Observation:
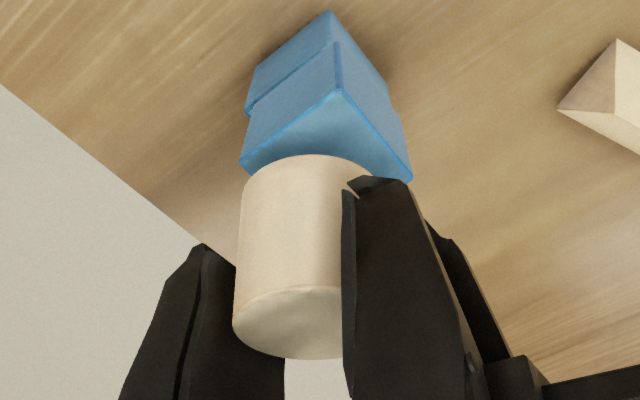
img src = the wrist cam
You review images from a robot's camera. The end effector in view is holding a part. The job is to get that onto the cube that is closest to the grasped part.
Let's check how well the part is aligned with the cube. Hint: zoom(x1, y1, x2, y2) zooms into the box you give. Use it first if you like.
zoom(220, 30, 590, 400)
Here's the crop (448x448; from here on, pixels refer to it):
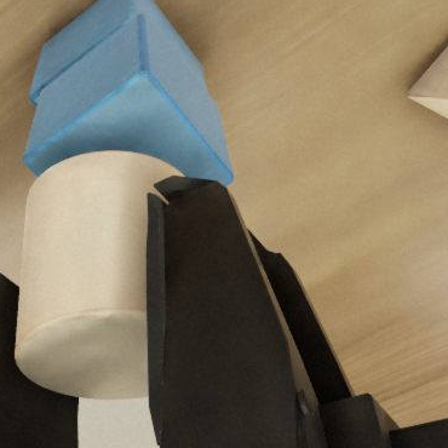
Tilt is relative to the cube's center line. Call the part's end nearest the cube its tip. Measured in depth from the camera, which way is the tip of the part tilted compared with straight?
Toward the camera
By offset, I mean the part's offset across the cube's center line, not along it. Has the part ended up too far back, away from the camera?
Yes
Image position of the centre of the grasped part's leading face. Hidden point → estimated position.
(111, 206)
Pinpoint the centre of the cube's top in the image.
(129, 171)
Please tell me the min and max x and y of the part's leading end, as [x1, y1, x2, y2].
[26, 149, 196, 254]
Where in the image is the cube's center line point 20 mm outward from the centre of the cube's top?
(128, 242)
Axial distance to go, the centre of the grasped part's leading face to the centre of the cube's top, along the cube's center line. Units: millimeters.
7.7 mm
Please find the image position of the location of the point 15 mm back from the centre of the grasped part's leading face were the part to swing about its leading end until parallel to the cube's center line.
(109, 265)
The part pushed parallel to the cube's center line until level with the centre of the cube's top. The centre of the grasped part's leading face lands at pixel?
(112, 181)
